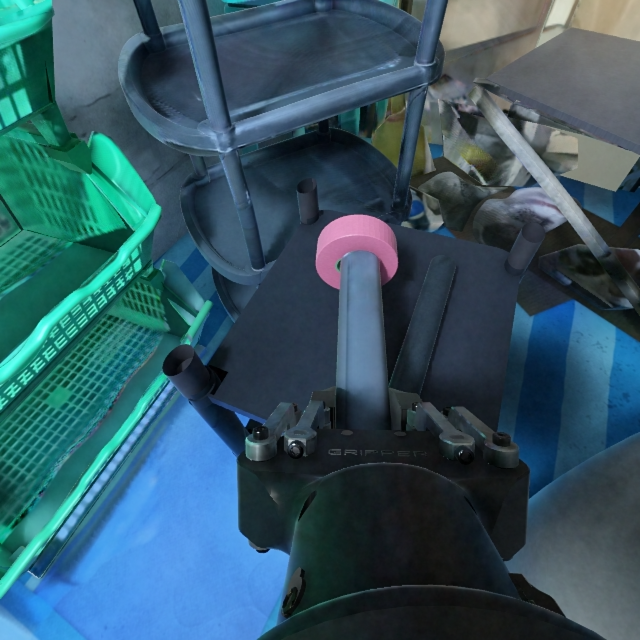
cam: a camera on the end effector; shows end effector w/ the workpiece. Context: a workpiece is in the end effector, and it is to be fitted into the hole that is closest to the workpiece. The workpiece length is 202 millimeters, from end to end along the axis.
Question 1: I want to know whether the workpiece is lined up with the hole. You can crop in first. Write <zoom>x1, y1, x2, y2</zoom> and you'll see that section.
<zoom>260, 180, 450, 370</zoom>
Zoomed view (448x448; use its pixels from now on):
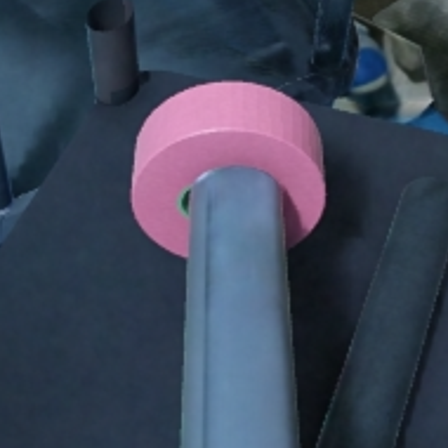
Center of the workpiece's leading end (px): (235, 192)
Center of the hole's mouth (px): (227, 203)
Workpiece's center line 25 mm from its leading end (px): (236, 235)
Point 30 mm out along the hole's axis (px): (226, 263)
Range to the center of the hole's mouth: 33.2 cm
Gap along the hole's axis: 5 mm
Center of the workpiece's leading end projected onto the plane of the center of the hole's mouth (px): (235, 183)
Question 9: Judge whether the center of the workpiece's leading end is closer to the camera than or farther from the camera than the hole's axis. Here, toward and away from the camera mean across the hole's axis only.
Closer
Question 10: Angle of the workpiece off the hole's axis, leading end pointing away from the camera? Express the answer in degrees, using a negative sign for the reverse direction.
8.6
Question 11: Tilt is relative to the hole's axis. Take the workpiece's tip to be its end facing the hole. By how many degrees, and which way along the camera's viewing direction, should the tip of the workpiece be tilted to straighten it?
8.6° toward the camera
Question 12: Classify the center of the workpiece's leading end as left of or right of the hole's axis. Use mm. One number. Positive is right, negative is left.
3
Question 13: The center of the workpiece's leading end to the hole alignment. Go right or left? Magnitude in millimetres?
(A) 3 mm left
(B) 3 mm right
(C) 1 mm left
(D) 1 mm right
A
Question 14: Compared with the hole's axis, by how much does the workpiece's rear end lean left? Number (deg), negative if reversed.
-0.5
